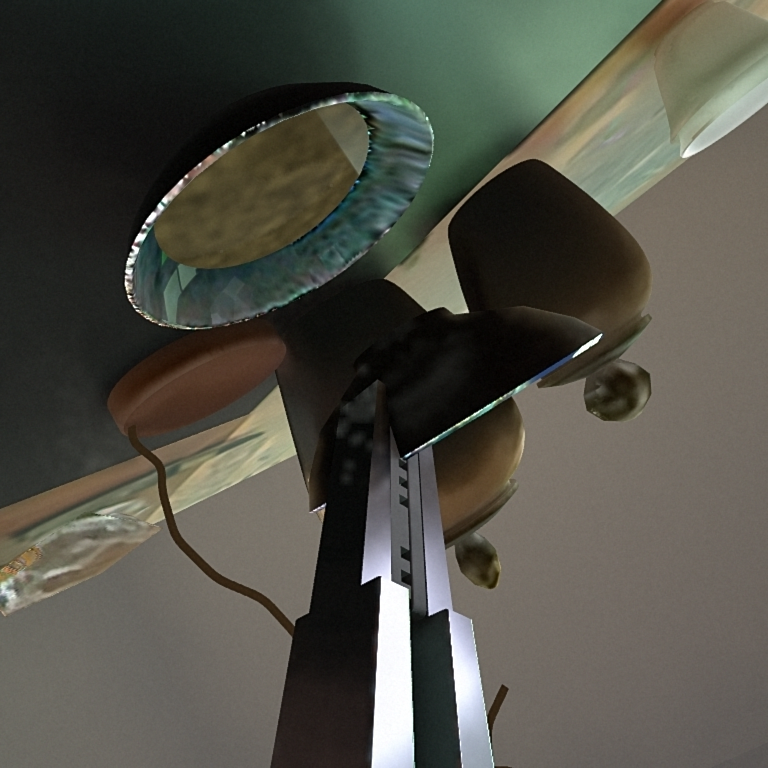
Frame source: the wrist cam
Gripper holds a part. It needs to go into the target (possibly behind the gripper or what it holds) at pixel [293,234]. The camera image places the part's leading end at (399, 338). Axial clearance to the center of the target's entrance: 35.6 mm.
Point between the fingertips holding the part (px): (384, 415)
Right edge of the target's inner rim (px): (428, 145)
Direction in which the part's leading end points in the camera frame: [-0.52, -0.85, 0.12]
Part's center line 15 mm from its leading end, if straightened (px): (430, 385)
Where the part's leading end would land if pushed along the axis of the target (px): (330, 230)
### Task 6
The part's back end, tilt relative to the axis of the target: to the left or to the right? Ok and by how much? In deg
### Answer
1 degree left
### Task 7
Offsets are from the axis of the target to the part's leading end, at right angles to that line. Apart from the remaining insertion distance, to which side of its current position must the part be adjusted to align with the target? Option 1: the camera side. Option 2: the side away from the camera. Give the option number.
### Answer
1
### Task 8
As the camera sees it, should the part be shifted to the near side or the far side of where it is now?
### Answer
the near side
